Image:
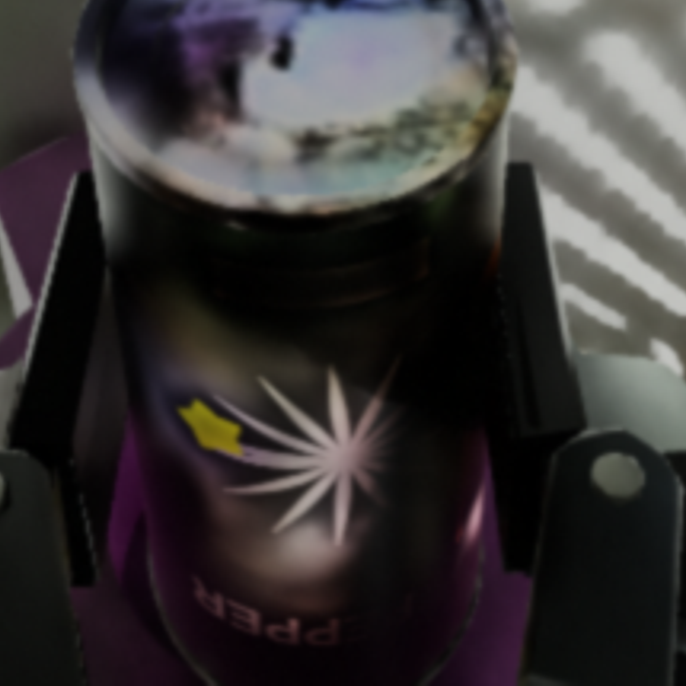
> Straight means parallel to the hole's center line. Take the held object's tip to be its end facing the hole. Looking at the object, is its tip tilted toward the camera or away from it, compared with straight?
toward
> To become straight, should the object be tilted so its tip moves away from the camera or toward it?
It should be tilted so its tip moves away from the camera.
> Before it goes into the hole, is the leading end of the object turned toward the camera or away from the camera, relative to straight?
toward
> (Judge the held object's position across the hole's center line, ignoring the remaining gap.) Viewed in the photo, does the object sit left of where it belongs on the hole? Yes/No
No
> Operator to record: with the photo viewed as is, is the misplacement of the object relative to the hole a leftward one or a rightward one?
Rightward
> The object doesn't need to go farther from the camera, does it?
Yes, it does.
